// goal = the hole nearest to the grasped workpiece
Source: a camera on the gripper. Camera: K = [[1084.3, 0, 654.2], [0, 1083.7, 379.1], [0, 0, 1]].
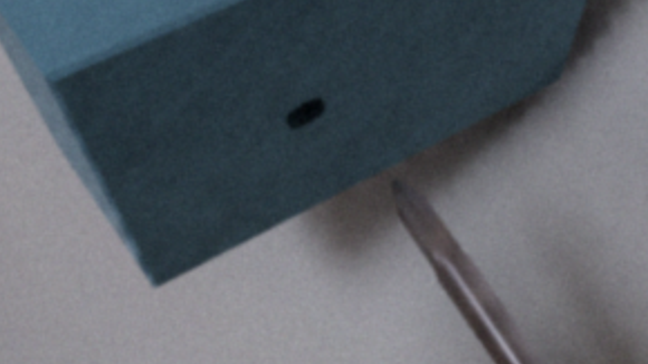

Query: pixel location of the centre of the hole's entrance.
(305, 113)

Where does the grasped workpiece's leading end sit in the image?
(393, 181)

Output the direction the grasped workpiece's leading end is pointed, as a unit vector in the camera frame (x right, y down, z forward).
[-0.58, -0.81, 0.10]

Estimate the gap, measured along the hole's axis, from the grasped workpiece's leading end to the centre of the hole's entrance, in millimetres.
15 mm

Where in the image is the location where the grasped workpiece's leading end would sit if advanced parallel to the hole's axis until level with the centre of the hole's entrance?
(328, 87)

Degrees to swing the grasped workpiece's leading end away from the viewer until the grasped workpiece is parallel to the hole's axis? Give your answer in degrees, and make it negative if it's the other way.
-1

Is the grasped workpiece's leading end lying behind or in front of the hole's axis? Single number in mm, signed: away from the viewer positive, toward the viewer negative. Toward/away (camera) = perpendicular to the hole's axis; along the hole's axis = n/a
-3

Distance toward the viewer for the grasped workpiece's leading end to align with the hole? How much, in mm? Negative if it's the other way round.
-3

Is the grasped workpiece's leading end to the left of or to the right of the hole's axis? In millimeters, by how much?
Right, 4 mm

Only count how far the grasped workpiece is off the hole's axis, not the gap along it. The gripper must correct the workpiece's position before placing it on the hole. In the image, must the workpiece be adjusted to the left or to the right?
To the left

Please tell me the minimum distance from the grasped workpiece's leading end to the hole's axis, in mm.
5 mm
